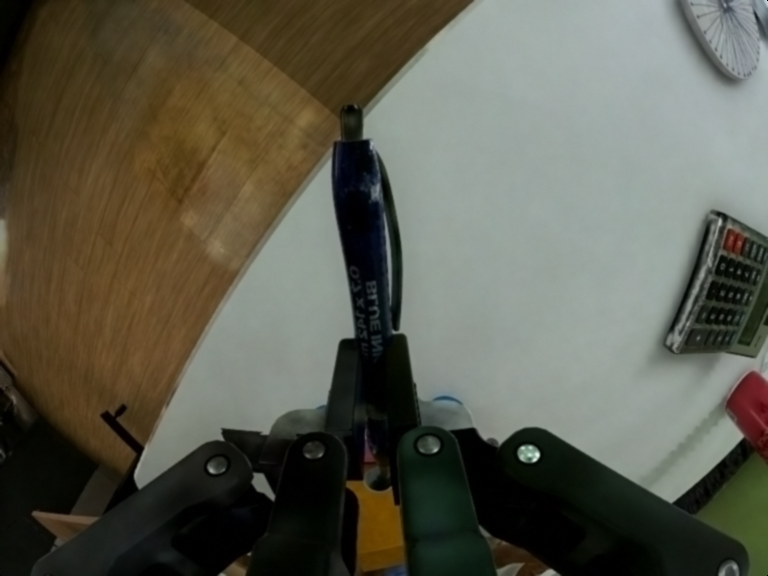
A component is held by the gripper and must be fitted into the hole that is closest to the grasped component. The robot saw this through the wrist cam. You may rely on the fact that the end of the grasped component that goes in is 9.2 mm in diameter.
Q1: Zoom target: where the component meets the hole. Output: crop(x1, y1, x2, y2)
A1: crop(320, 420, 420, 520)
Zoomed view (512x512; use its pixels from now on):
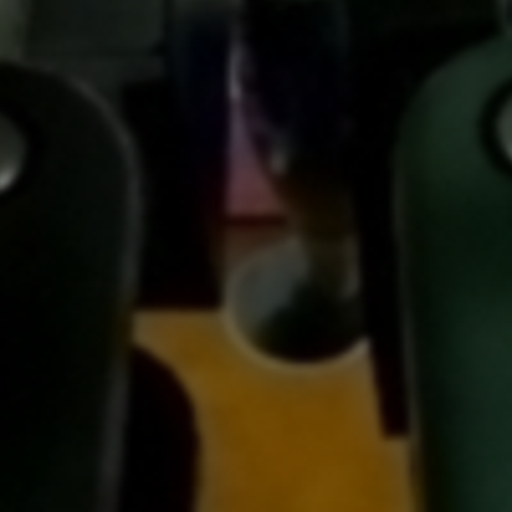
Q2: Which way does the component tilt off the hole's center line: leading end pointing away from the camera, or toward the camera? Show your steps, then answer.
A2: If it were straight, the component would be seen about 32° from end-on
It's seen about 28° from end-on
Its tail end leans 32 - 28 = 4° toward the camera, so its leading end points away from the camera
Answer: Away
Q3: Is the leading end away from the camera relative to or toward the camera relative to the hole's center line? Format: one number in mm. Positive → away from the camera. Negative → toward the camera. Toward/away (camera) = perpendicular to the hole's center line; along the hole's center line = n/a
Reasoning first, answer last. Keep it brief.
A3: Leading end at (340, 288), hole at (305, 302)
Gap along the axis ≈ 4.6 mm
Pushed straight in, it lands at (342, 313)
Its miss has a component of 14.5 px toward the camera
Scale that way ≈ 8.85 px/mm
Offset = 14.5 / 8.85 = 1.6 mm
Answer: -1.6
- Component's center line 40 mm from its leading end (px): (314, 33)
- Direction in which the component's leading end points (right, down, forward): [0.05, 0.87, 0.49]
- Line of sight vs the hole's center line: 32°
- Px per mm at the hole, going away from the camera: 8.8
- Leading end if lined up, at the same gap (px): (302, 277)
